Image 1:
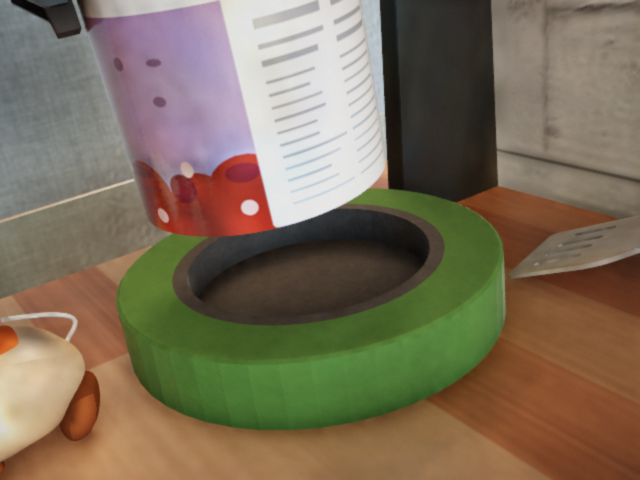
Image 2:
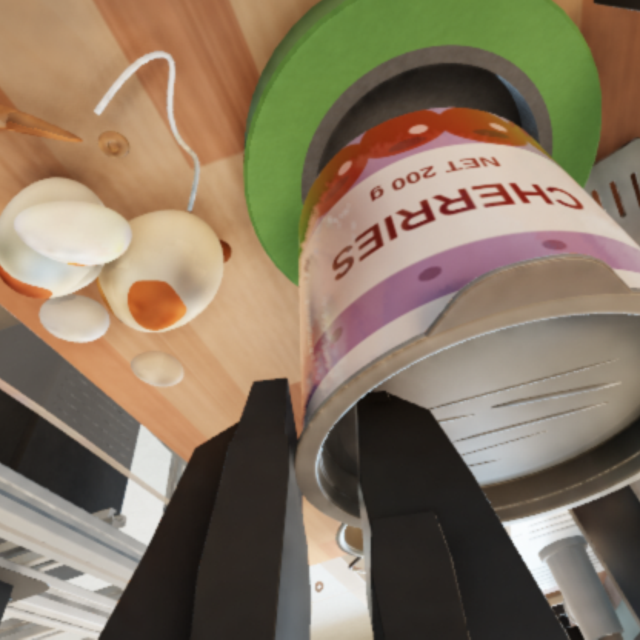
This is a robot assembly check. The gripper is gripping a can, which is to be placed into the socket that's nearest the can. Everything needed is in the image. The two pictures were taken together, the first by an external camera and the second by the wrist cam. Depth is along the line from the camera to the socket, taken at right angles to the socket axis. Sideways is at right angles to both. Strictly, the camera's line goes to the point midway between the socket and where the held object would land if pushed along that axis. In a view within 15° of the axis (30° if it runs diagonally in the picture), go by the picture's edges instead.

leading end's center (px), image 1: [265, 179]
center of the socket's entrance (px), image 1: [307, 254]
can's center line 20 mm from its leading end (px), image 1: [246, 104]
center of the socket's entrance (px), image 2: [430, 186]
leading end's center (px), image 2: [428, 236]
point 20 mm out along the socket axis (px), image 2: [455, 224]
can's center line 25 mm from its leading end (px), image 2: [457, 310]
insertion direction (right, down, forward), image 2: [-0.19, -0.62, 0.76]
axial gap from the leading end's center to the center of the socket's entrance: 23.9 mm
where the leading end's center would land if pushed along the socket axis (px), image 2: [402, 189]
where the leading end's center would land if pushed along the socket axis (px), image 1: [279, 262]

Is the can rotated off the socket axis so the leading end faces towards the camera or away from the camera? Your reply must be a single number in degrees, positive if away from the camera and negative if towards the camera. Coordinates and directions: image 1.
2.7

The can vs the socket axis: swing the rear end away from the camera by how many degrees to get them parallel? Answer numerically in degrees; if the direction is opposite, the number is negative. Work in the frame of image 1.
2.7

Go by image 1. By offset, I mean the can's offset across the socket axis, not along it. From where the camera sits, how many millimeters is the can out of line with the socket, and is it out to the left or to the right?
7.9 mm, to the left

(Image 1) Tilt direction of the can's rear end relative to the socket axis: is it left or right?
left

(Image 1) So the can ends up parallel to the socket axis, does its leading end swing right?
no

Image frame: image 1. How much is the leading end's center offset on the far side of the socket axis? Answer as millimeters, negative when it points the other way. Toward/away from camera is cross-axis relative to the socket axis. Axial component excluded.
-2.2
